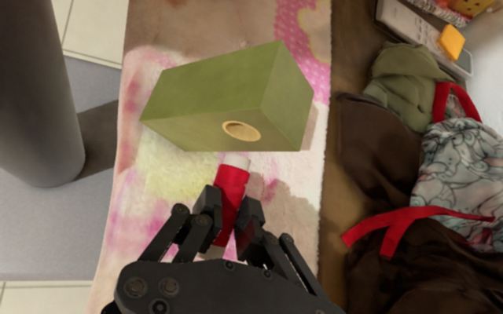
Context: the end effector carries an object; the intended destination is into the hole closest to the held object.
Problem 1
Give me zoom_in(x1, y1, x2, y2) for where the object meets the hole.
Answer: zoom_in(140, 110, 320, 290)
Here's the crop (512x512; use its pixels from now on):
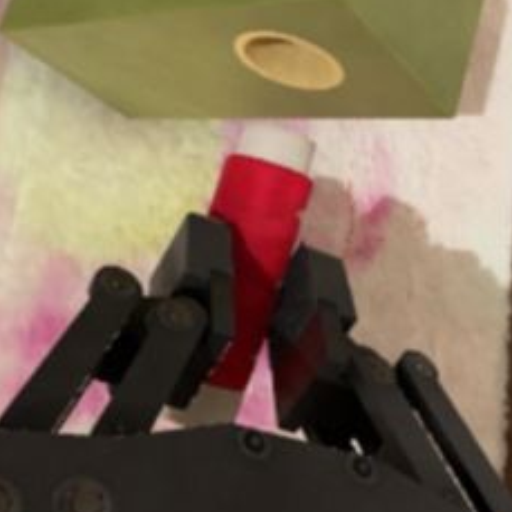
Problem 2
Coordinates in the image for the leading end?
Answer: (281, 133)
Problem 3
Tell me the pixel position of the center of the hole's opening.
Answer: (288, 61)
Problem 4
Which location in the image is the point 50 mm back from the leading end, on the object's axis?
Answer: (202, 381)
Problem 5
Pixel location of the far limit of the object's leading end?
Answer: (279, 138)
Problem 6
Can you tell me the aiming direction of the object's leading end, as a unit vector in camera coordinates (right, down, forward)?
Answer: [0.29, -0.94, 0.16]
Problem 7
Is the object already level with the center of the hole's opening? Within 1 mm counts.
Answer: No
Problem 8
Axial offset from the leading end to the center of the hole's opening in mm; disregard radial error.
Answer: 13.3 mm
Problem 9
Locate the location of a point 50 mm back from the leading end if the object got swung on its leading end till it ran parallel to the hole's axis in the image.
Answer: (200, 383)
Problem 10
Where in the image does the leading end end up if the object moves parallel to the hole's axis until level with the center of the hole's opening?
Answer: (300, 75)
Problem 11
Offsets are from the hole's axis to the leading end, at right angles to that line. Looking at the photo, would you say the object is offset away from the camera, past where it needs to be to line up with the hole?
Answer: Yes
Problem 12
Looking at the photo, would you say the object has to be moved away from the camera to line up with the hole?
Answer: No
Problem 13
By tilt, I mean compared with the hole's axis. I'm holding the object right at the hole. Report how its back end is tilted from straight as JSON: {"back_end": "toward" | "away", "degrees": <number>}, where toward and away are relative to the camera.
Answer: {"back_end": "away", "degrees": 11}
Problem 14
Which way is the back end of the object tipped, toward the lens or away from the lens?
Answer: Away from the lens
